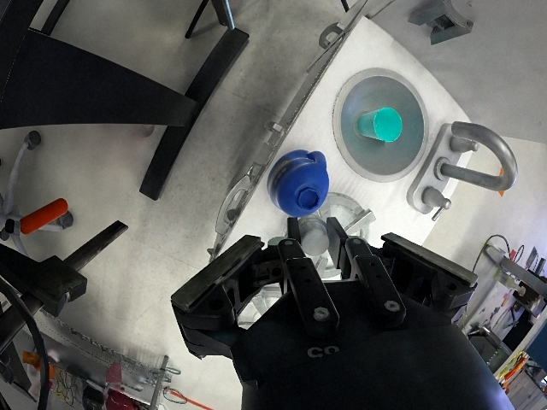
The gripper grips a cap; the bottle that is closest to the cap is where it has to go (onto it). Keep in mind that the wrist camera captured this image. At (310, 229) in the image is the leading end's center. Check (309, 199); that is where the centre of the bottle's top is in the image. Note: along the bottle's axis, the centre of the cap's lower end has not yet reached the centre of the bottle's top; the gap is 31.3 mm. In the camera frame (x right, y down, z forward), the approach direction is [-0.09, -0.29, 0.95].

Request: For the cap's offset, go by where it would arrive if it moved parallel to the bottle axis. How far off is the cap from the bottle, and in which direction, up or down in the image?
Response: 13.9 mm down
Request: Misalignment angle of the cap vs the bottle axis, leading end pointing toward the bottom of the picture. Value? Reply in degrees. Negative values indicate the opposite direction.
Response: -1
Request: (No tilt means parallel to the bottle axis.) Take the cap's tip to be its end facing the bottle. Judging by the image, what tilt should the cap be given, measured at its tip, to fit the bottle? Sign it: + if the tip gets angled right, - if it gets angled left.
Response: -5°
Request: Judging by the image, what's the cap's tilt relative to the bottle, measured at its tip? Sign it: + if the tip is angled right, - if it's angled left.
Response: 5°
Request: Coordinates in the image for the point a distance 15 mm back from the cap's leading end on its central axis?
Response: (313, 238)
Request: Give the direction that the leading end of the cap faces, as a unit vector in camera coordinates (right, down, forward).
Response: [-0.01, -0.32, 0.95]
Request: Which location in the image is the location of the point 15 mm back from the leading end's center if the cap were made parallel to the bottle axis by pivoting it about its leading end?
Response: (315, 237)
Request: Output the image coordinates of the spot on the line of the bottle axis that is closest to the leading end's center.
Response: (319, 211)
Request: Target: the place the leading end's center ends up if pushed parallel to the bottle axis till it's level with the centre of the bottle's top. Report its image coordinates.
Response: (301, 215)
